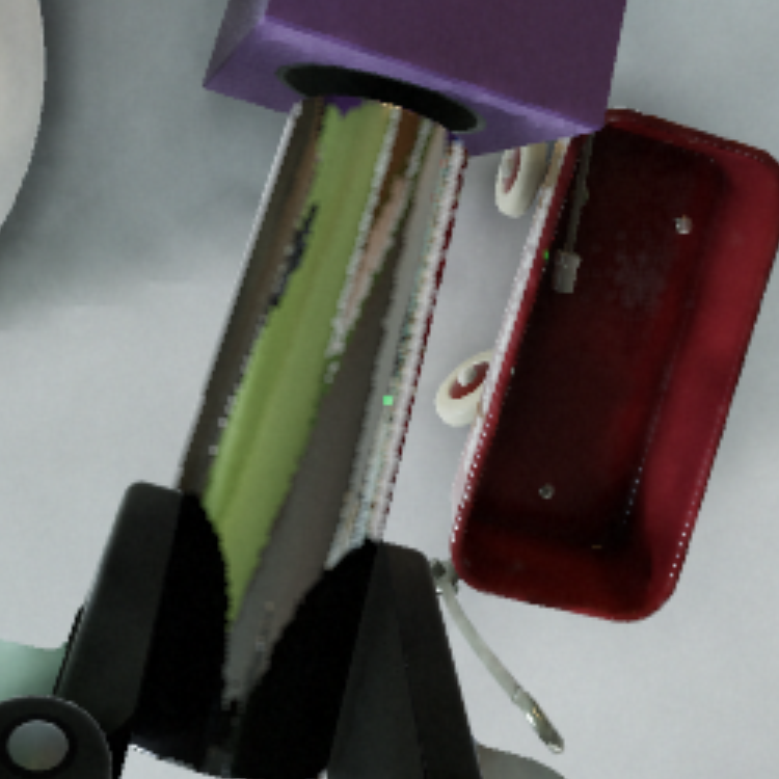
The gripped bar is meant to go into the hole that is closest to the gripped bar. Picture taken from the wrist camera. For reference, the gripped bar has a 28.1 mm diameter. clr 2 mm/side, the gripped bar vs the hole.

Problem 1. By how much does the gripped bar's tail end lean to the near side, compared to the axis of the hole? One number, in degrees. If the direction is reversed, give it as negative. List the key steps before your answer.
If it were straight, the gripped bar would be seen about 80° from end-on
It's seen about 70° from end-on
Its tail end leans 80 - 70 = 10° to the near side, so its leading end points to the far side
So: 10

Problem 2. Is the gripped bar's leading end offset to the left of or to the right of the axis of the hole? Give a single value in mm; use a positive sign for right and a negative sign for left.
1.2

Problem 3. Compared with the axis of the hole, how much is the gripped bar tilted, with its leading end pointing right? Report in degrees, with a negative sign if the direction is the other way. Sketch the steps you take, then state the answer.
Leading end at (379, 136)
50 mm back along its center line: (283, 486)
If it were straight, that would be at (291, 482)
The difference has a component of 7.1 px left
At about 7.47 px/mm, that's 7.1 / 7.47 = 1.0 mm
Its tail end leans asin(1.0 / 50) = 1° that way, so its leading end points right
So: 1
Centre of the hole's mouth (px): (380, 101)
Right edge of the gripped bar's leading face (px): (468, 160)
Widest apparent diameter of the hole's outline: 199 px
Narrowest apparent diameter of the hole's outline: 44 px
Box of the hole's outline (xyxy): [283, 66, 477, 131]
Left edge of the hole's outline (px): (283, 76)
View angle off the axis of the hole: 77 deg
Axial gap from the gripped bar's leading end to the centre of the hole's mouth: 6.7 mm
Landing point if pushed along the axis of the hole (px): (390, 94)
